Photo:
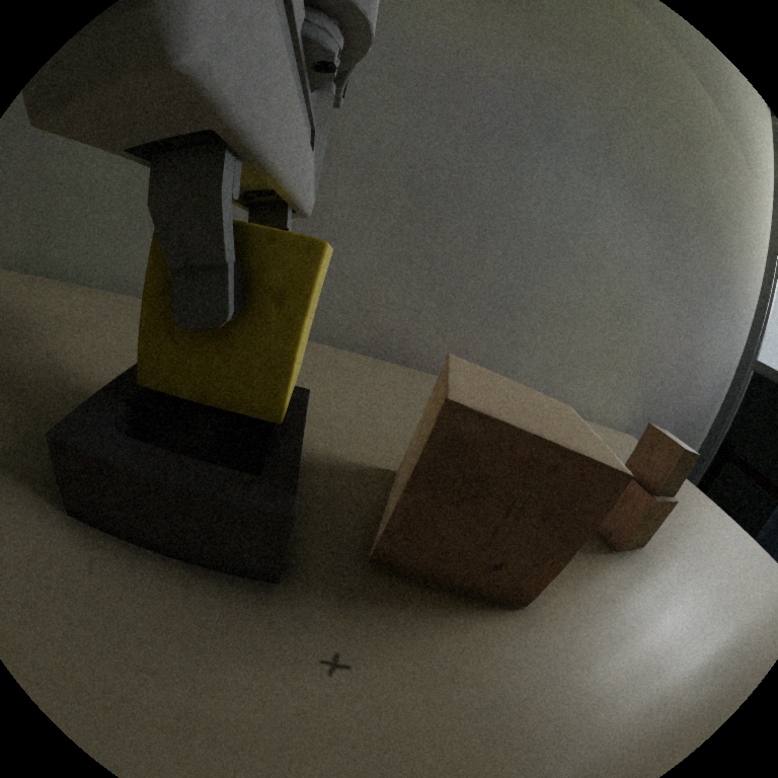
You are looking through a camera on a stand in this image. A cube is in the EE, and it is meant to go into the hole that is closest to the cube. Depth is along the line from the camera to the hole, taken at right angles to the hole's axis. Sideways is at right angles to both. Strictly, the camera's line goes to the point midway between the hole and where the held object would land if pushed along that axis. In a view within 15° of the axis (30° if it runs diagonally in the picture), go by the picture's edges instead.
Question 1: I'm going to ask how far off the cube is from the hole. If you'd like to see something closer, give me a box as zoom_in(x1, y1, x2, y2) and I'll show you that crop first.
zoom_in(0, 160, 460, 620)
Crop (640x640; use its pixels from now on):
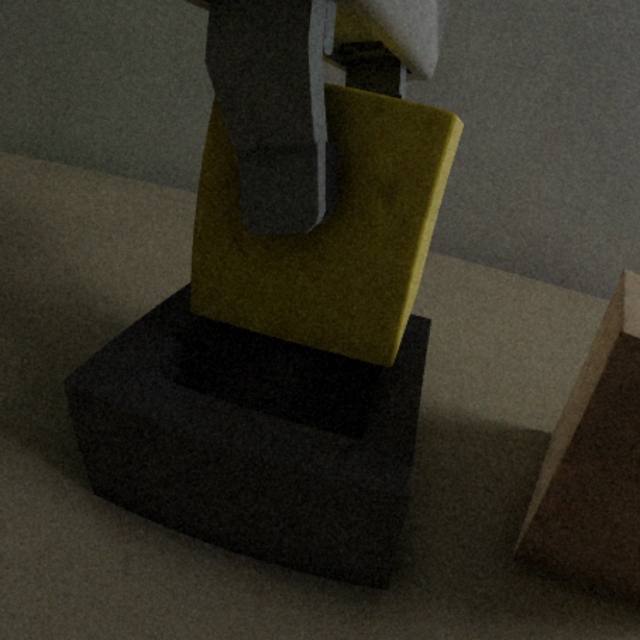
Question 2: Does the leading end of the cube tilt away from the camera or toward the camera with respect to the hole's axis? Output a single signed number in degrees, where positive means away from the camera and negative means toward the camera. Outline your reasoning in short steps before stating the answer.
If it were straight, the cube would be seen about 66° from end-on
It's seen about 66° from end-on
Its back end leans 66 - 66 = 0°
Answer: 0
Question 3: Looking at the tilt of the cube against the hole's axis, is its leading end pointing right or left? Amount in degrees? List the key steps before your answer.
Leading end at (317, 300)
50 mm back along its center line: (349, 139)
If it were straight, that would be at (352, 140)
The difference has a component of 3.6 px left
At about 3.42 px/mm, that's 3.6 / 3.42 = 1.1 mm
Its back end leans asin(1.1 / 50) = 1° that way, so its leading end points right
Answer: 1° right
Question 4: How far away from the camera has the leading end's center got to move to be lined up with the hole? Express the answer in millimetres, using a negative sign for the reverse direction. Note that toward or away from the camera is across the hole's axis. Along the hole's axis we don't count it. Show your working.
Leading end at (317, 300), hole at (281, 347)
Gap along the axis ≈ 9.5 mm
Pushed straight in, it lands at (313, 327)
Its miss has a component of 23.8 px away from the camera
Scale that way ≈ 1.6 px/mm
Offset = 23.8 / 1.6 = 14.9 mm
Answer: -14.9
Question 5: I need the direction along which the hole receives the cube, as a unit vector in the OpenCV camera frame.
[-0.33, 0.88, 0.33]
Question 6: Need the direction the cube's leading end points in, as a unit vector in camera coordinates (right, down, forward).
[-0.31, 0.89, 0.33]
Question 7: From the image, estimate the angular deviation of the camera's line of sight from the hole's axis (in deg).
59
